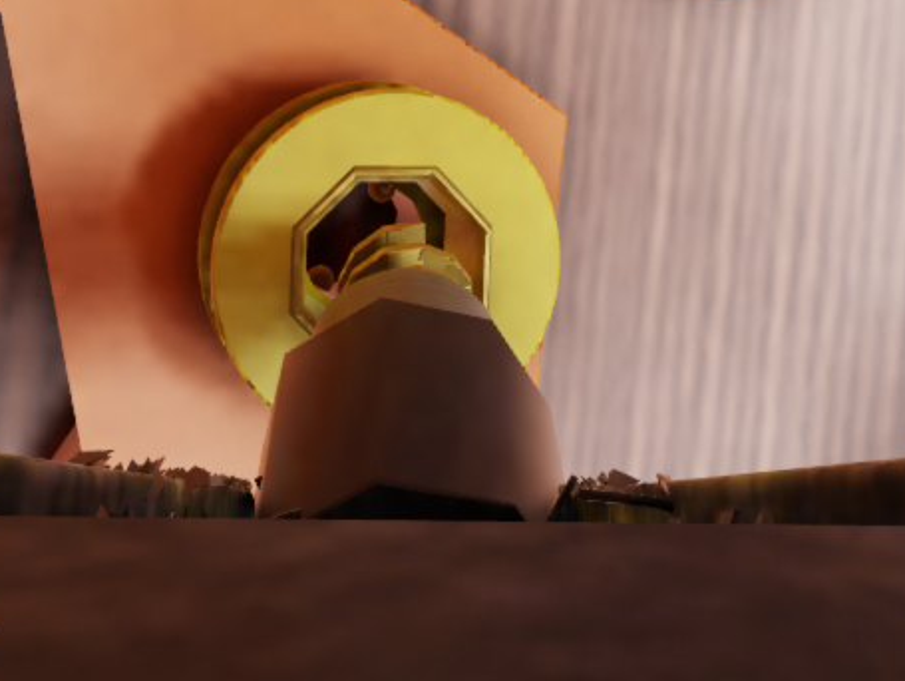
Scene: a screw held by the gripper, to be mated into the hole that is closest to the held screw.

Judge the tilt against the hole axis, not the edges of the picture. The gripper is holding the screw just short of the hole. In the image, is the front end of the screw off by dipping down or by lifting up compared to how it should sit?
up
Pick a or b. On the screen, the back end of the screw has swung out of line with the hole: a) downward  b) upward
a
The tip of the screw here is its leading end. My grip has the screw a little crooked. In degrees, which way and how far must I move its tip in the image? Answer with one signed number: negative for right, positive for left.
13.8°
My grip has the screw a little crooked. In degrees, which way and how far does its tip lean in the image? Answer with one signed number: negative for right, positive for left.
-13.8°
